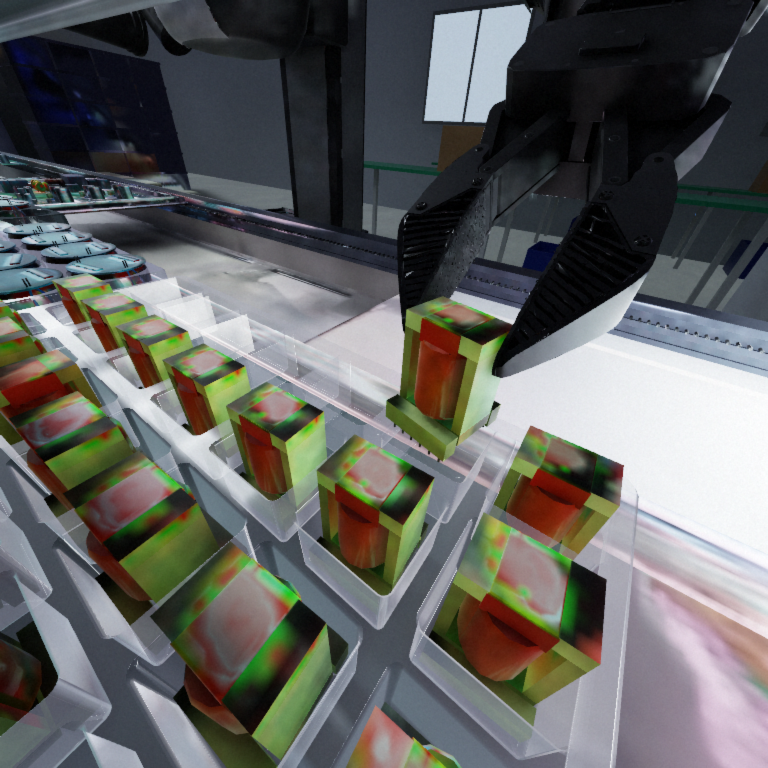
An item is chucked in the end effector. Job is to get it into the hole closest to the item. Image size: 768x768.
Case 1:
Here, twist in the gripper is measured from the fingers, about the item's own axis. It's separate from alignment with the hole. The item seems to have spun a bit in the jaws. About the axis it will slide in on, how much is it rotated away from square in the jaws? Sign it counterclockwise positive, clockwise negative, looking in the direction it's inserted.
-12°

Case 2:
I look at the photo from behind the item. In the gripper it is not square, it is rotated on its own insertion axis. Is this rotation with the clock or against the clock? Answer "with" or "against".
with

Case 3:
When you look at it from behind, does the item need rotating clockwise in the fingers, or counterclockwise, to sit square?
counterclockwise

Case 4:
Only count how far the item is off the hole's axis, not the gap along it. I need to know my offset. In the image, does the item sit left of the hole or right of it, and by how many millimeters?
Left of it, 0.9 mm

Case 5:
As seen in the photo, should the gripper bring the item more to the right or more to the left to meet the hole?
It should bring it more to the right.

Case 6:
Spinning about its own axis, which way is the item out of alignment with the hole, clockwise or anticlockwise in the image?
It's out clockwise.

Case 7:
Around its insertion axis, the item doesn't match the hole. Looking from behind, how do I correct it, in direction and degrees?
Counter-clockwise by 12°

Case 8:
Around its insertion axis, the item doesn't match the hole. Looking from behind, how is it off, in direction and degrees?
Clockwise by 12°
